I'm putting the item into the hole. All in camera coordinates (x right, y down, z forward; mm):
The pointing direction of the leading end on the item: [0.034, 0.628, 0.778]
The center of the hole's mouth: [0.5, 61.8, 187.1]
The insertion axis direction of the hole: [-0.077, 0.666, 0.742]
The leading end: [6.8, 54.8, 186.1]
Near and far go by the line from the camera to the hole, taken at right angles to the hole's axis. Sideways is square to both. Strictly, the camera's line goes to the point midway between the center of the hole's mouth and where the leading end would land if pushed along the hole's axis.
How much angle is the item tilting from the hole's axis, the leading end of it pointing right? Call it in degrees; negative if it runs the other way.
+6
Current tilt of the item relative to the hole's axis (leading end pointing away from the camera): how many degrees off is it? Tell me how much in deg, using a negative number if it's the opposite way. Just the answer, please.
+4
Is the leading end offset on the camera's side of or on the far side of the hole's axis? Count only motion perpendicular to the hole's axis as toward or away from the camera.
Far side
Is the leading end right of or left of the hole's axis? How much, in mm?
Right, 4.8 mm
